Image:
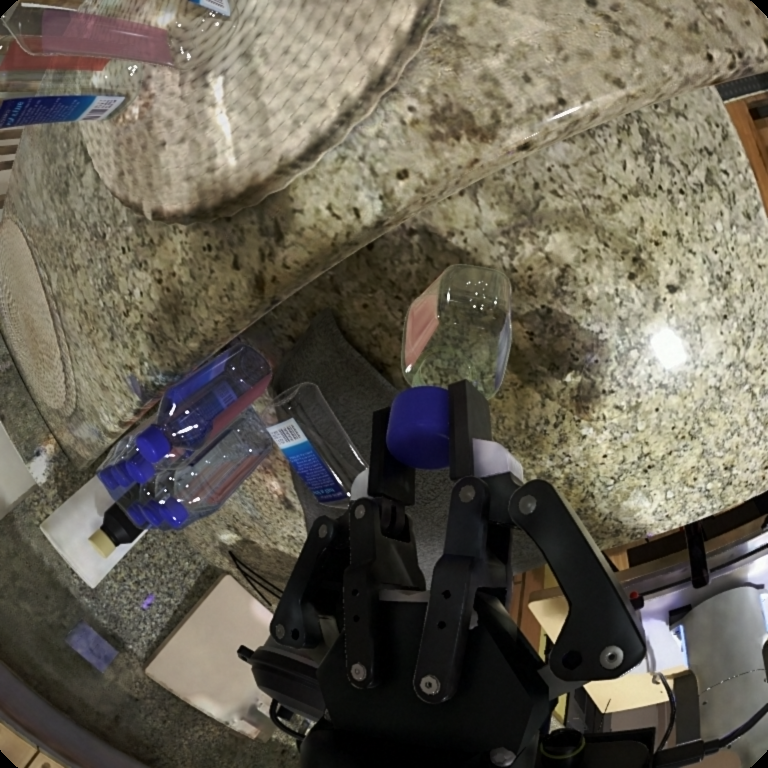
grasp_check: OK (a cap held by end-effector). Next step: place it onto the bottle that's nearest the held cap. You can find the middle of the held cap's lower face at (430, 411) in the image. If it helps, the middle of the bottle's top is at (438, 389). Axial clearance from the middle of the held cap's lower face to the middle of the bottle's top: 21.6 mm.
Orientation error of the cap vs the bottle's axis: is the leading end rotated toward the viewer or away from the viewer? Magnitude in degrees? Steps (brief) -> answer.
Leading end at (430, 411)
20 mm back along its center line: (425, 453)
If it were straight, that would be at (418, 440)
The difference has a component of 12.0 px away from the viewer
At about 2.13 px/mm, that's 12.0 / 2.13 = 5.6 mm
Its back end leans asin(5.6 / 20) = 16° that way, so its leading end points toward the viewer
Final answer: 16° toward
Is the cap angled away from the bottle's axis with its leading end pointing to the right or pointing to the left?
Left
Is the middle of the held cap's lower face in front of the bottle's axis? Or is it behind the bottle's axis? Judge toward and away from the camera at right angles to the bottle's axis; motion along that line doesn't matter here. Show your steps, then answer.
Leading end at (430, 411), bottle at (438, 389)
Gap along the axis ≈ 21.6 mm
Pushed straight on, it lands at (440, 386)
Its miss has a component of 3.6 px toward the viewer
Scale that way ≈ 1.91 px/mm
Offset = 3.6 / 1.91 = 1.9 mm
Final answer: In front
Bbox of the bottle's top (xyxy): [411, 364, 466, 414]
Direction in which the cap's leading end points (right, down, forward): [0.17, -0.73, 0.66]
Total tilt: 21°
